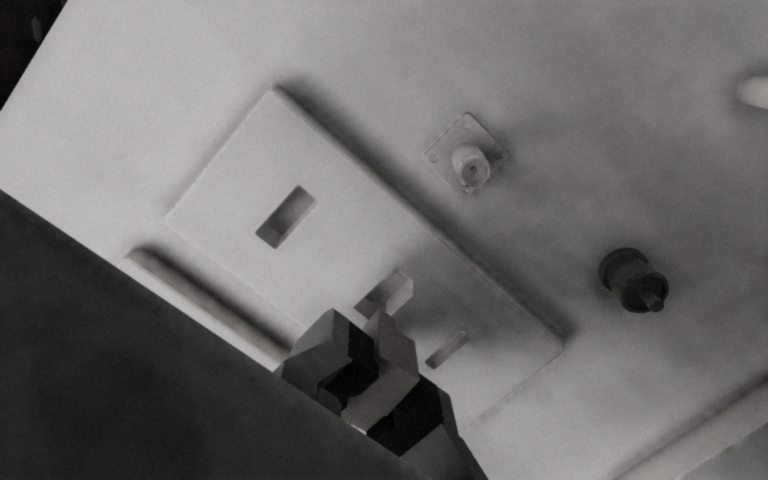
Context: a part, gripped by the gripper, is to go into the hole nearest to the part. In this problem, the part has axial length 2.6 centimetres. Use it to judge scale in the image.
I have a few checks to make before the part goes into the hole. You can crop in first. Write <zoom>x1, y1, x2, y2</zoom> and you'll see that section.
<zoom>260, 200, 460, 400</zoom>
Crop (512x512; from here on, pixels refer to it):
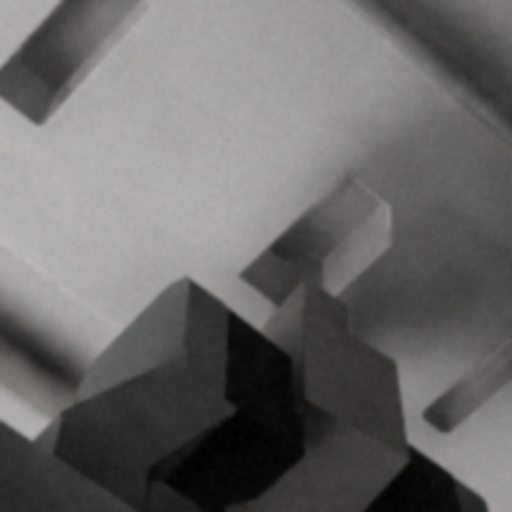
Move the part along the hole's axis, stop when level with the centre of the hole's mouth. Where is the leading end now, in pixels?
[291, 313]
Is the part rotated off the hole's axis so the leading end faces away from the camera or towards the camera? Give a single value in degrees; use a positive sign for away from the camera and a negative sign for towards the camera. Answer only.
0
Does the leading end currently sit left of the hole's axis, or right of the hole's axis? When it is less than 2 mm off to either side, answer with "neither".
left
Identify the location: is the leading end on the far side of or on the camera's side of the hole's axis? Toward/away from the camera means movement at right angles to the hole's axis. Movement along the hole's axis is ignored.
far side
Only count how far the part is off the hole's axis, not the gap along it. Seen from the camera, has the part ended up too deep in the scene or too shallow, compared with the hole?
Too deep
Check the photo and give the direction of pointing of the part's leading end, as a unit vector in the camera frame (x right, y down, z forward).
[-0.03, -0.41, 0.91]
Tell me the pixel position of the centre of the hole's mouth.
[323, 250]
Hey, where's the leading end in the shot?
[290, 346]
